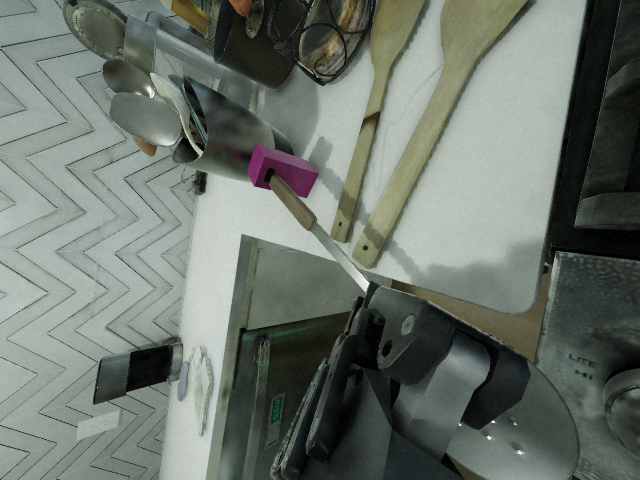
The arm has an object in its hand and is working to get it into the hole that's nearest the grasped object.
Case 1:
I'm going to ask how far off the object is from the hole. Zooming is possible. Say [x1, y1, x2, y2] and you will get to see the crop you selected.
[230, 140, 330, 240]
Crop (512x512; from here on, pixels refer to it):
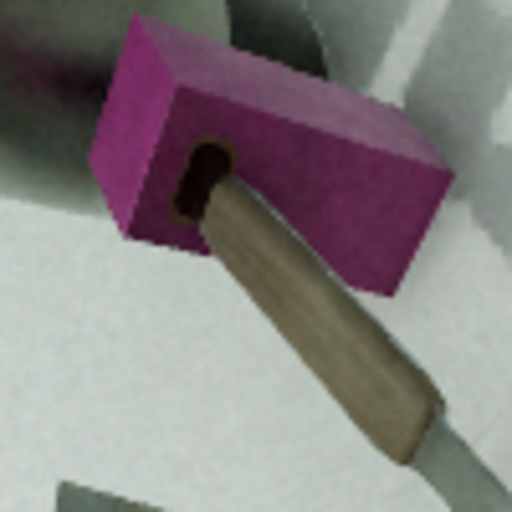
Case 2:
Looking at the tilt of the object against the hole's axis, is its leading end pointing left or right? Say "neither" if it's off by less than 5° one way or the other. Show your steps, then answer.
Leading end at [218, 203]
50 mm back along its center line: [315, 311]
If it were straight, that would be at [283, 320]
The difference has a component of 32.3 px right
At about 4.51 px/mm, that's 32.3 / 4.51 = 7.2 mm
Its rear end leans asin(7.2 / 50) = 8° that way, so its leading end points left
=> left
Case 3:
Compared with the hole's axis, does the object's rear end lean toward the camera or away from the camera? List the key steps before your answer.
If it were straight, the object would be seen about 34° from end-on
It's seen about 37° from end-on
Its rear end leans 37 - 34 = 3° away from the camera, so its leading end points toward the camera
=> away
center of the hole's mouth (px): [203, 182]
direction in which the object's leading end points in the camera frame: [-0.56, -0.64, 0.53]
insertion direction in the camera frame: [-0.42, -0.69, 0.59]
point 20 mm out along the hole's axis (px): [226, 224]
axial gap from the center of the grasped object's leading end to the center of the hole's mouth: 3.8 mm
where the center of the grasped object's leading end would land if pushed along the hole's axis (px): [213, 196]
